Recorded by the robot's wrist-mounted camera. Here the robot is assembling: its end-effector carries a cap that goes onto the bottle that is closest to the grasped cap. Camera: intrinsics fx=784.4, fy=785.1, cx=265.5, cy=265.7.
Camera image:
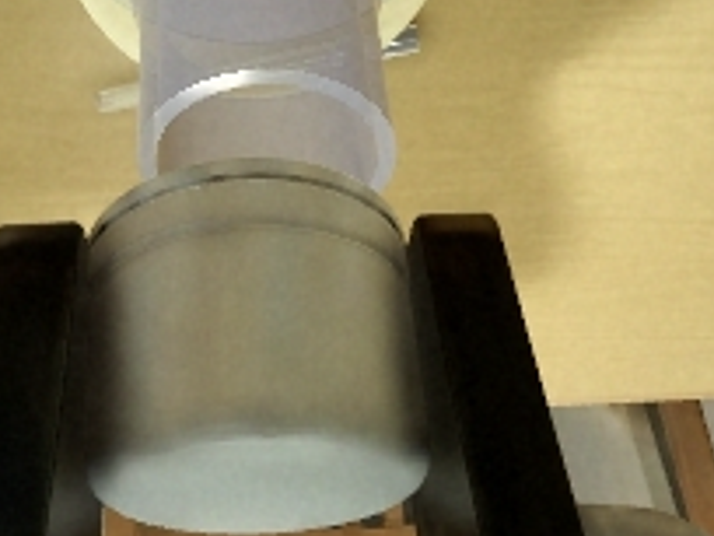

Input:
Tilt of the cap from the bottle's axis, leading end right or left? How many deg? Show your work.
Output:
Leading end at [245, 255]
20 mm back along its center line: [251, 448]
If it were straight, that would be at [249, 448]
The difference has a component of 2.7 px right
At about 11.53 px/mm, that's 2.7 / 11.53 = 0.2 mm
Its back end leans asin(0.2 / 20) = 1° that way, so its leading end points left
Final answer: Left, 1°

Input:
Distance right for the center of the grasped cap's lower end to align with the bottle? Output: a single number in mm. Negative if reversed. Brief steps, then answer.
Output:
Leading end at [245, 255], bottle at [268, 166]
Gap along the axis ≈ 5.4 mm
Pushed straight on, it lands at [244, 212]
Its miss has a component of 25.6 px left
Scale that way ≈ 9.99 px/mm
Offset = 25.6 / 9.99 = 2.6 mm
Final answer: 2.6

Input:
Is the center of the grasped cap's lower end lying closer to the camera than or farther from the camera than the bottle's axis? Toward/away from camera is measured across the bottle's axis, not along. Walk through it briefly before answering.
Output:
Leading end at [245, 255], bottle at [268, 166]
Gap along the axis ≈ 5.4 mm
Pushed straight on, it lands at [244, 212]
Its miss has a component of 45.0 px farther from the camera
Scale that way ≈ 6.17 px/mm
Offset = 45.0 / 6.17 = 7.3 mm
Final answer: Farther

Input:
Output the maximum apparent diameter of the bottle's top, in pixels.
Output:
260 px

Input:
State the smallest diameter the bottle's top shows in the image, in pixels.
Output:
168 px

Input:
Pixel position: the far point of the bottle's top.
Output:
[269, 239]

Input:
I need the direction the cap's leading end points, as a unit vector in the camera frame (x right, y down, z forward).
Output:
[-0.04, -0.84, 0.53]
